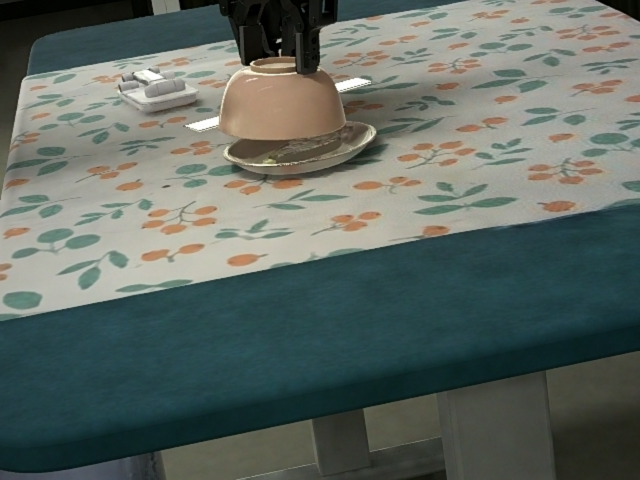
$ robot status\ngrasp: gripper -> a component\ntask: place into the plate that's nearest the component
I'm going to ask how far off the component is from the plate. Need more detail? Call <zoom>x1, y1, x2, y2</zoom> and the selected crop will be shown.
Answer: <zoom>110, 0, 440, 330</zoom>
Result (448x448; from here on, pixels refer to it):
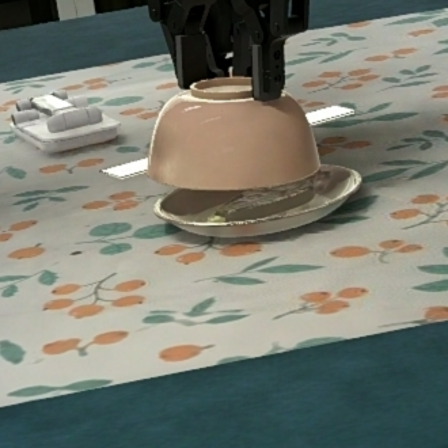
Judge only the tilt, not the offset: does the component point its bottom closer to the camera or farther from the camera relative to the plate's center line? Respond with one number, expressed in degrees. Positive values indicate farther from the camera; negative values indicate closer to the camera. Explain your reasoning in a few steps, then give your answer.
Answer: If it were straight, the component would be seen about 76° from end-on
It's seen about 77° from end-on
Its top leans 77 - 76 = 1° farther from the camera, so its bottom points closer to the camera
Answer: -1
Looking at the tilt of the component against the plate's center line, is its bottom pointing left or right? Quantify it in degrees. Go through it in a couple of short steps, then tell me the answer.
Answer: Bottom at (233, 169)
50 mm back along its center line: (230, 97)
If it were straight, that would be at (222, 98)
The difference has a component of 7.5 px right
At about 1.47 px/mm, that's 7.5 / 1.47 = 5.1 mm
Its top leans asin(5.1 / 50) = 6° that way, so its bottom points left
Answer: 6° left
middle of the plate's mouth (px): (257, 192)
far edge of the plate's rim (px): (253, 168)
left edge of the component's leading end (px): (146, 173)
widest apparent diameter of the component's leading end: 174 px
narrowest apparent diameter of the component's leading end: 40 px
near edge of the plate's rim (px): (262, 218)
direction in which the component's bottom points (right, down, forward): [0.04, 0.95, 0.31]
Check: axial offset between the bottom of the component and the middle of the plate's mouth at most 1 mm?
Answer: no
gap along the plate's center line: 12.0 mm
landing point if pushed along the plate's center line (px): (236, 186)
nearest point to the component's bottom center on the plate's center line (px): (255, 175)
